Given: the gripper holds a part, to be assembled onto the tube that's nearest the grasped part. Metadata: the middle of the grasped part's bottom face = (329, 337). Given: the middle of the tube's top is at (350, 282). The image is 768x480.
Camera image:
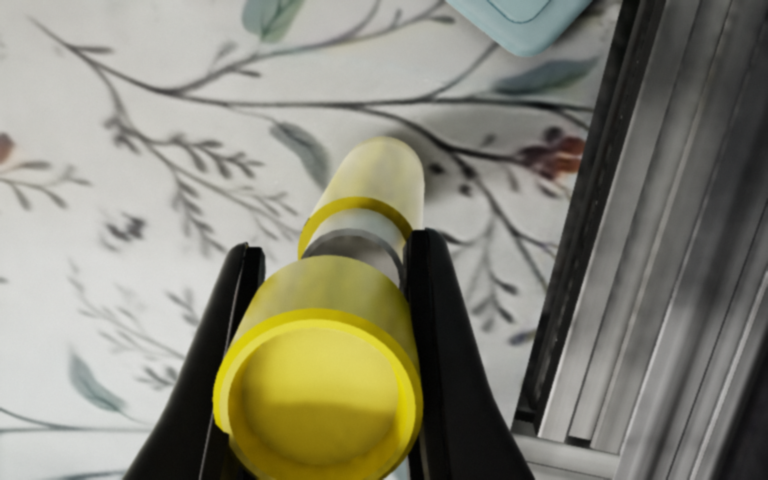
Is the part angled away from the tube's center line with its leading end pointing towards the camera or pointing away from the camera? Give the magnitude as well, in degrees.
away, 2.0 deg
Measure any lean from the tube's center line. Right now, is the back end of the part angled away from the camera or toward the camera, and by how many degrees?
Toward the camera, 2.0 degrees
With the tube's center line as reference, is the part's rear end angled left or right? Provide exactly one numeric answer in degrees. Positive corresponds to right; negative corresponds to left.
3.3
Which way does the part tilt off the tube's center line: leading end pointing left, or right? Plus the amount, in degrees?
left, 3.3 deg
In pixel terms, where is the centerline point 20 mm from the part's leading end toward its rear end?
(319, 401)
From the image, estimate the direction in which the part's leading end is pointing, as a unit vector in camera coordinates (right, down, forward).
[0.00, -0.27, 0.96]
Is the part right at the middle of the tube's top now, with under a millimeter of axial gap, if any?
no
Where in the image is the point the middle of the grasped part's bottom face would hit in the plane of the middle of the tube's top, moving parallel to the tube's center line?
(347, 282)
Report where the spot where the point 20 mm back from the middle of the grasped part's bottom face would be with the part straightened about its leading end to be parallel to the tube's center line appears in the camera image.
(308, 403)
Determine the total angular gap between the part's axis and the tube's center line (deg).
3.9 deg
